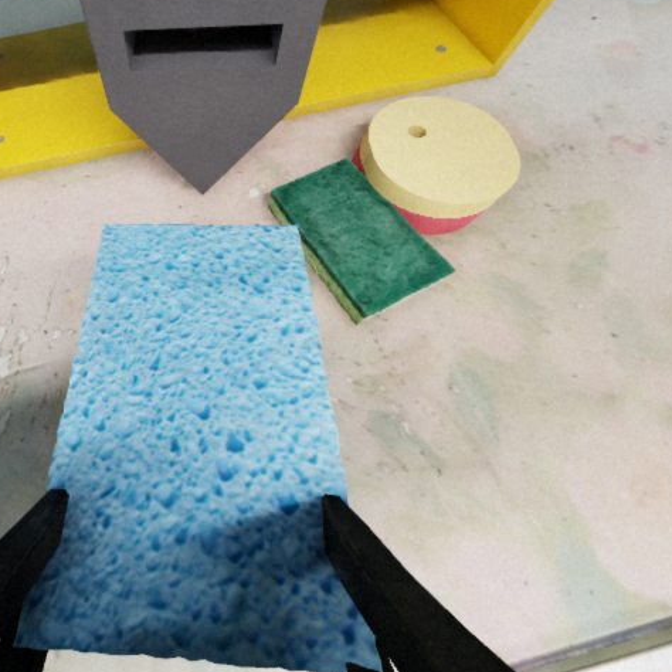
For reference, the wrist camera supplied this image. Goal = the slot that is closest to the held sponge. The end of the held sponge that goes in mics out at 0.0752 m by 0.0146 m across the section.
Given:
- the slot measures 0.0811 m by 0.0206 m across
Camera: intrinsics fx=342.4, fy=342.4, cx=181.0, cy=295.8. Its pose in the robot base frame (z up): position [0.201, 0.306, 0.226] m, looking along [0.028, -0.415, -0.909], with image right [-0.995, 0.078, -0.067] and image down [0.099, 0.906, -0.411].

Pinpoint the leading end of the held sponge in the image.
(198, 235)
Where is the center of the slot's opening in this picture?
(202, 49)
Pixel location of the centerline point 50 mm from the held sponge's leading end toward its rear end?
(196, 351)
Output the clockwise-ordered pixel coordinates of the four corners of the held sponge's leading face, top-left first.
(103, 222), (298, 222), (289, 247), (110, 245)
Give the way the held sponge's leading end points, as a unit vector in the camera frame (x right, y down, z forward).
[0.04, -0.85, 0.53]
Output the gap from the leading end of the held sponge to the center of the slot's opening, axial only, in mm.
116.1 mm
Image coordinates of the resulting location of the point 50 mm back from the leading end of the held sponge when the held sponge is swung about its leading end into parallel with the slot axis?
(197, 357)
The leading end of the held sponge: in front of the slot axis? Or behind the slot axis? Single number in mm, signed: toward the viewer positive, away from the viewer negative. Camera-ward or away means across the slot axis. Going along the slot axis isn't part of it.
-3.1
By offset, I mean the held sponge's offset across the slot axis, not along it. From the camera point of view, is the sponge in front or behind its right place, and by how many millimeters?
Behind, 3.1 mm
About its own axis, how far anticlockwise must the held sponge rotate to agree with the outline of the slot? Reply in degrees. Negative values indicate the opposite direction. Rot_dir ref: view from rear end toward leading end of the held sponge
1
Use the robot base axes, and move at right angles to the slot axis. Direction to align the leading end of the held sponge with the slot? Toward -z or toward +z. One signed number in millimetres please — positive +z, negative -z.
3.0
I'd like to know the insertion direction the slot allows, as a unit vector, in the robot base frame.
[-0.11, -0.99, 0.00]
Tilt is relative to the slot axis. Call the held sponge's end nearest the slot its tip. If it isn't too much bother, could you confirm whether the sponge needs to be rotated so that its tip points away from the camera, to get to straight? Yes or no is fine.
No
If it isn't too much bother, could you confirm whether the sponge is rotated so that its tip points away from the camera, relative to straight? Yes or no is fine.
Yes
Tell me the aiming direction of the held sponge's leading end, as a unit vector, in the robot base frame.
[-0.11, -0.98, -0.14]
